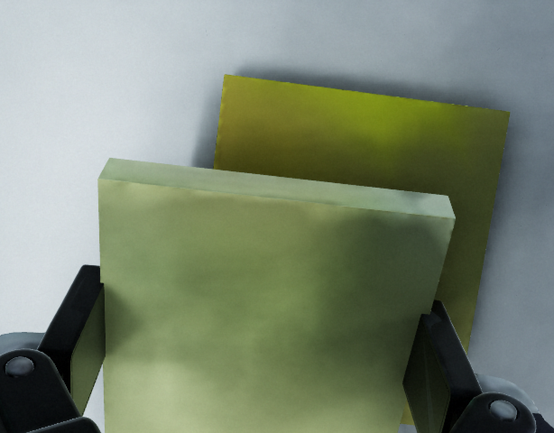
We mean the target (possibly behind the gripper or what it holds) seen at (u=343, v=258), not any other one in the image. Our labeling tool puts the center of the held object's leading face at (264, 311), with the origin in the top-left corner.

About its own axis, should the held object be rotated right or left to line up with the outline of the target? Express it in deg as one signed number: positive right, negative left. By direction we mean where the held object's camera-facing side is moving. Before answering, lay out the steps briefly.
Across its leading end, its midline runs from (109, 295) to (415, 327)
Matched to the target, that would run from (109, 294) to (415, 327)
So it's rolled about 0°
So: 0
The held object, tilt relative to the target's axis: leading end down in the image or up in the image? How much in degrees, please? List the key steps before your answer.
Leading end at (264, 311)
10 mm back along its center line: (263, 337)
If it were straight, that would be at (263, 323)
The difference has a component of 14.9 px down in the image
At about 4.07 px/mm, that's 14.9 / 4.07 = 3.7 mm
Its tail end leans asin(3.7 / 10) = 22° that way, so its leading end points up in the image
So: 22 degrees up
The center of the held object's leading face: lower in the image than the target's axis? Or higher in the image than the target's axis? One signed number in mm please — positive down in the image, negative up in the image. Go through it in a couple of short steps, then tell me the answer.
Leading end at (264, 311), target at (343, 258)
Gap along the axis ≈ 16.9 mm
Pushed straight on, it lands at (266, 293)
Its miss has a component of 35.1 px down in the image
Scale that way ≈ 3.56 px/mm
Offset = 35.1 / 3.56 = 9.9 mm
So: 9.9
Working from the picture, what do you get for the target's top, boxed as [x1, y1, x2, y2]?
[184, 71, 512, 432]
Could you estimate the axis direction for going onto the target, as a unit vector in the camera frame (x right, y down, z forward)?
[0.01, -0.15, 0.99]
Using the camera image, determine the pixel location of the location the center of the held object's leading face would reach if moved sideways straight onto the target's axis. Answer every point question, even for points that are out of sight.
(349, 273)
